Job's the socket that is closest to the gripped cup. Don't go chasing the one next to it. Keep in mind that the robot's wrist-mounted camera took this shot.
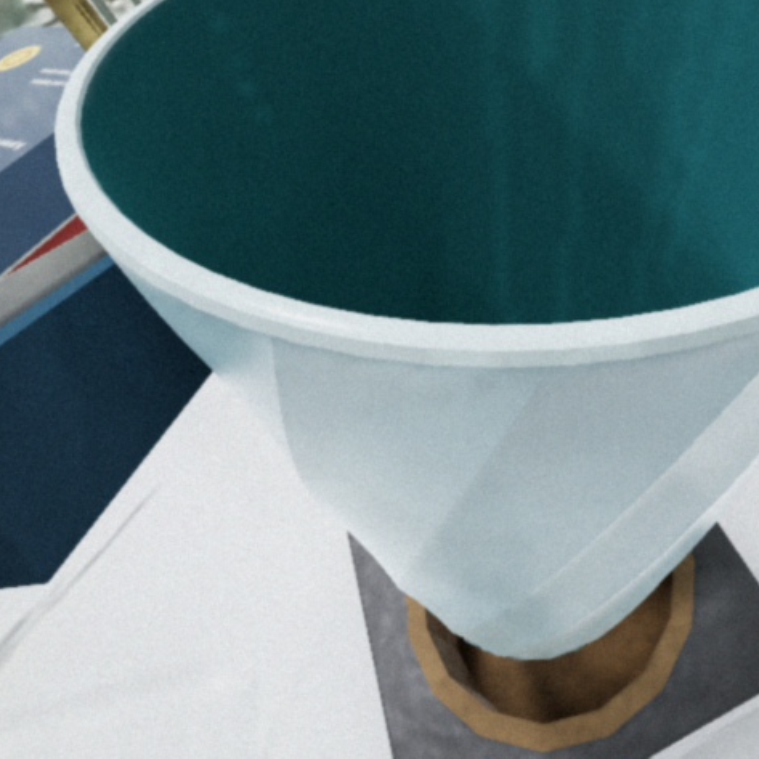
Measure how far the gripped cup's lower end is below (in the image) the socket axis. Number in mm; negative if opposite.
-4
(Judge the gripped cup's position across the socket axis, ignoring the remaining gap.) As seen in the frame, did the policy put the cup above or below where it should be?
Above
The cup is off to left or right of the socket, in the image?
Right
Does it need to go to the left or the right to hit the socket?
left
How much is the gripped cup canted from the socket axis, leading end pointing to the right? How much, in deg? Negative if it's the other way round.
-13
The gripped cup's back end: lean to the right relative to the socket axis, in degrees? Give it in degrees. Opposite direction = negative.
13
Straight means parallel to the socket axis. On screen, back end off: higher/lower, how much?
Higher, 2°
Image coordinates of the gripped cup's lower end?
(529, 529)
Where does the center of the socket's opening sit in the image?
(543, 569)
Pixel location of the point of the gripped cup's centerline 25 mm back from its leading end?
(528, 483)
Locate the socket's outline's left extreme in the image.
(423, 578)
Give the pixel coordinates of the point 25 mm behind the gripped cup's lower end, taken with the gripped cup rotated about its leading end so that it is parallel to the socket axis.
(504, 488)
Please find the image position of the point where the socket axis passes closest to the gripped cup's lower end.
(526, 543)
